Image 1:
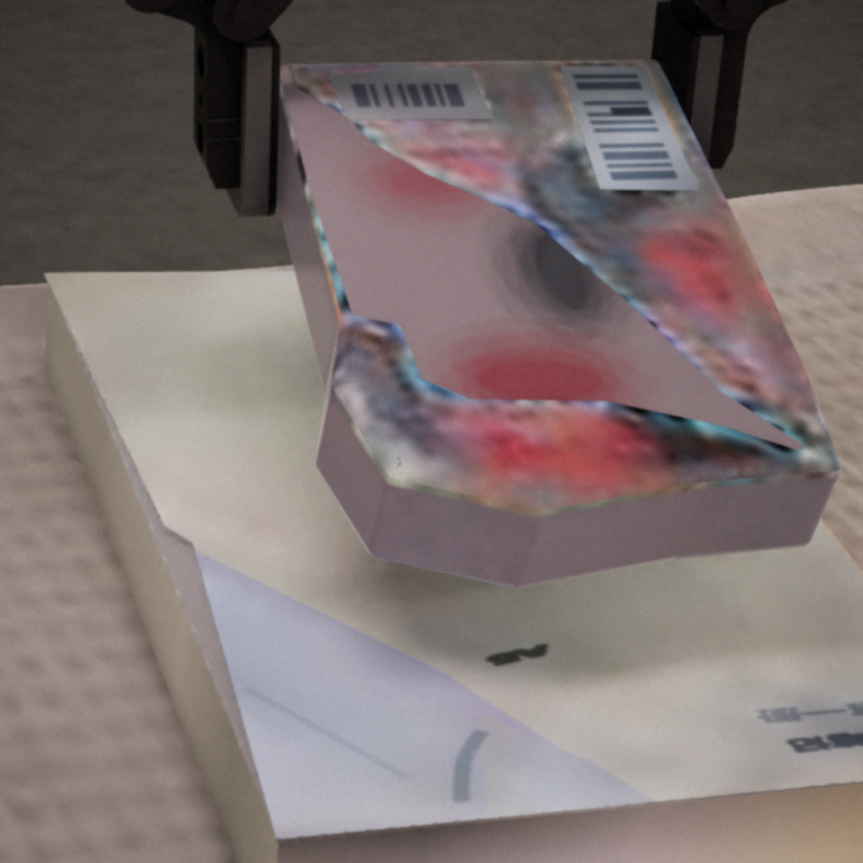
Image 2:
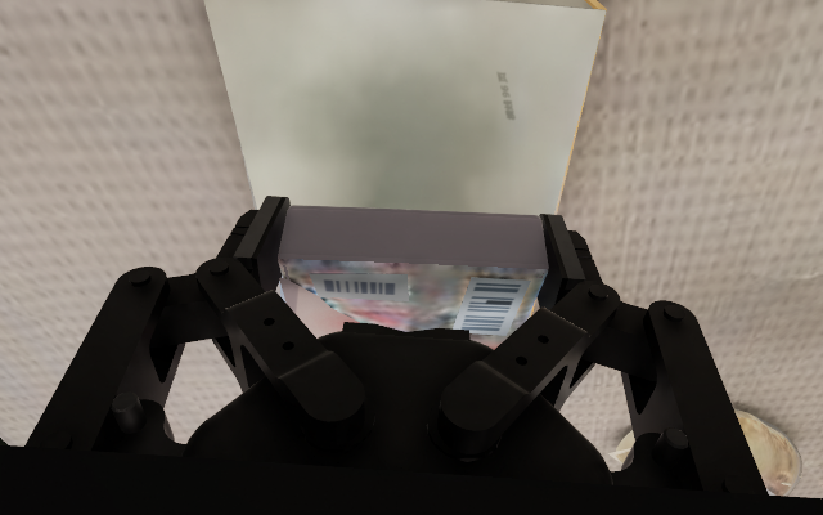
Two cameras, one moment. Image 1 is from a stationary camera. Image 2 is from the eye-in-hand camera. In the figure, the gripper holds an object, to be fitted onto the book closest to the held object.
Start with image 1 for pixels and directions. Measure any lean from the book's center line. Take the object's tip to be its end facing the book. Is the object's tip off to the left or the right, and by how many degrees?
The left, 5°
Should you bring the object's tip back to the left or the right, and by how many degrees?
The right, 5°
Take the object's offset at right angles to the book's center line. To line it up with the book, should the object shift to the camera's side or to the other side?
the other side
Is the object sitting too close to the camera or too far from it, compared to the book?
Too close
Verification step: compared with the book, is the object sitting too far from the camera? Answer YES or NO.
NO
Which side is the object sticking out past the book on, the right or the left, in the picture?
right
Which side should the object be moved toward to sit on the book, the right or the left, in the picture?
left
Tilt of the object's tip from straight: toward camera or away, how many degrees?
Away, 16°
